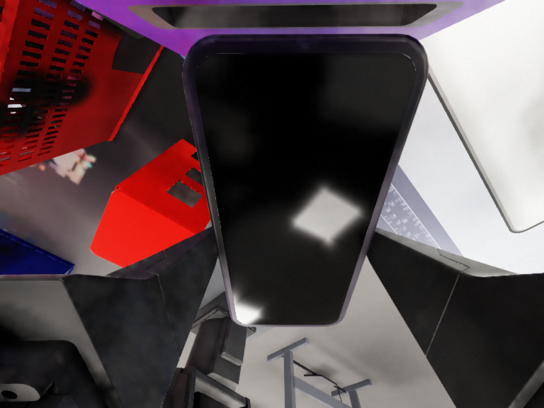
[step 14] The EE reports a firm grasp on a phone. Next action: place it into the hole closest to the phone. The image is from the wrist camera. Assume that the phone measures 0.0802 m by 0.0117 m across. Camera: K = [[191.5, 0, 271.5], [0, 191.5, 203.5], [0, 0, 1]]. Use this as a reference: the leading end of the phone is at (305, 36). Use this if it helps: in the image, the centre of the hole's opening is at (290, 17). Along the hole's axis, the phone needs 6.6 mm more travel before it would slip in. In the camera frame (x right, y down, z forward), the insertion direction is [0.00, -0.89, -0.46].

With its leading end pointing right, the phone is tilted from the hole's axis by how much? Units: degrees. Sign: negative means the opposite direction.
0

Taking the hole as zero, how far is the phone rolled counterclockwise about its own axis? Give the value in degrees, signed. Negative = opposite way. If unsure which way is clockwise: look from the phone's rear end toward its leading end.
-2

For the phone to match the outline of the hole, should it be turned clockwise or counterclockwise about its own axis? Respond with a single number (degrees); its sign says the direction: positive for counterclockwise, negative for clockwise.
2

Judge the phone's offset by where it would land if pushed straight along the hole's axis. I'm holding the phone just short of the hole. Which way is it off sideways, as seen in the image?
Right.

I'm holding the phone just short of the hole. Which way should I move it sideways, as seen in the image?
Left.

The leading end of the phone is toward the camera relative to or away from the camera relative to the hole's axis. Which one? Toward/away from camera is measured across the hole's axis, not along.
toward

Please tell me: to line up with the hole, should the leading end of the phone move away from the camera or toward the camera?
away

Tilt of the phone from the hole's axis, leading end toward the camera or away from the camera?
toward

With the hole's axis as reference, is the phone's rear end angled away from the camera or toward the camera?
away
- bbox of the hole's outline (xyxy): [146, 3, 443, 28]
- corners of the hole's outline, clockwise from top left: (146, 7), (443, 3), (407, 26), (174, 28)
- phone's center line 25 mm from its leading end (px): (300, 122)
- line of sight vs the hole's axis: 73°
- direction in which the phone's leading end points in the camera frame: [0.00, -0.86, -0.51]
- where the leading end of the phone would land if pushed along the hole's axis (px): (307, 8)
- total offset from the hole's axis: 8.3 mm
